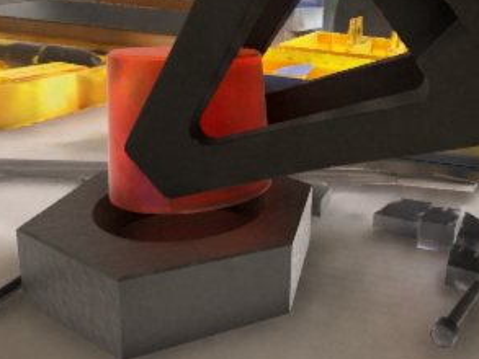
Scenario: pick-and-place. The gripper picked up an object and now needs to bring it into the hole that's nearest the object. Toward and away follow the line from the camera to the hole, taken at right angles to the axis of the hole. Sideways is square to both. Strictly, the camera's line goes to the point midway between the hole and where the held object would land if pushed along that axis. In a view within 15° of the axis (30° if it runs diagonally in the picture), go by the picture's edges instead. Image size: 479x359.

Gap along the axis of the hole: 1.9 mm
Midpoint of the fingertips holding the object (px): (180, 144)
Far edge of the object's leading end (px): (194, 165)

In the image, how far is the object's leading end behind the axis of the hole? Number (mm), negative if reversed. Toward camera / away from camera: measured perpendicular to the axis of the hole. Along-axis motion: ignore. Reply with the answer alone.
5.0

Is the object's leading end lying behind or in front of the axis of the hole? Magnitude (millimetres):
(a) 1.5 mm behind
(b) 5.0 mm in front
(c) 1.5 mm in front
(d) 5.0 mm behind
d
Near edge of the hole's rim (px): (185, 241)
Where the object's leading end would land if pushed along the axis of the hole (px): (194, 192)
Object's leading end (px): (194, 185)
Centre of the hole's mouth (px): (185, 202)

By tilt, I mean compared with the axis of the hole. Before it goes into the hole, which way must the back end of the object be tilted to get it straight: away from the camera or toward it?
The back end must be tilted 5° toward the camera.

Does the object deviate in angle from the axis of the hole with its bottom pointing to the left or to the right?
Right

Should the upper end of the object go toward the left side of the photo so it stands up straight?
No
